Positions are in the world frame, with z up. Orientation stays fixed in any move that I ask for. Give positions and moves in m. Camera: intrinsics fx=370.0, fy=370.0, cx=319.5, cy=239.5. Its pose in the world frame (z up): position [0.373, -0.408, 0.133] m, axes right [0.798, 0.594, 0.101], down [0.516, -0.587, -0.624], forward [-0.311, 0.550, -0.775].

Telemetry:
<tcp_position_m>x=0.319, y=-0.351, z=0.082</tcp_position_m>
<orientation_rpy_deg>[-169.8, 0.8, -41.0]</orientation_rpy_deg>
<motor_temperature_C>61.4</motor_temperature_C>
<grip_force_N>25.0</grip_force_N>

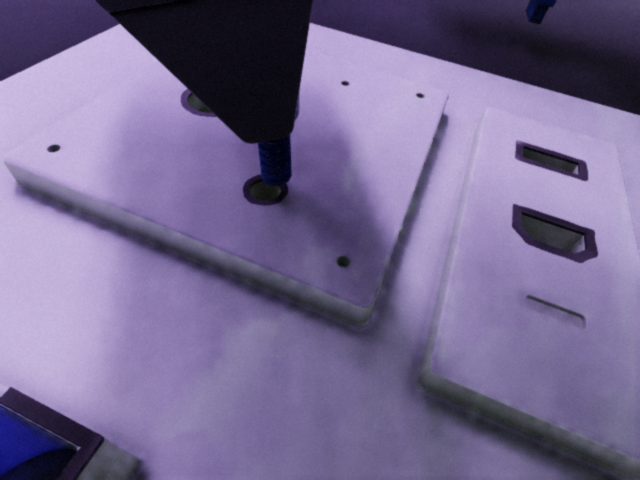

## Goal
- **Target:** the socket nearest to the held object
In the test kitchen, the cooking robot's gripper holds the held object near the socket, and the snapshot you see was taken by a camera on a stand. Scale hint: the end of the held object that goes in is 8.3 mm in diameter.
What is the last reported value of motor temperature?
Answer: 61.4 C
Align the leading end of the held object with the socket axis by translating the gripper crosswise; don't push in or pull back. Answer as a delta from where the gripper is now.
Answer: x=-0.002, y=-0.003, z=0.000
